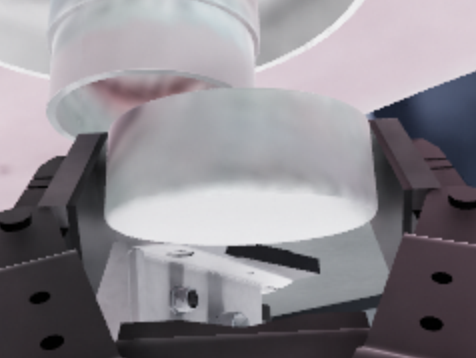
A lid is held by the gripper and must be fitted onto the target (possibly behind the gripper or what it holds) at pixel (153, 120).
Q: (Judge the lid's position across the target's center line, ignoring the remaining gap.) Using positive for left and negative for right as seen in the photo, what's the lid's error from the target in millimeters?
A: -18.5 mm
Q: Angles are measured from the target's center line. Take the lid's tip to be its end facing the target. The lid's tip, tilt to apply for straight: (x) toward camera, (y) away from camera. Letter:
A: y
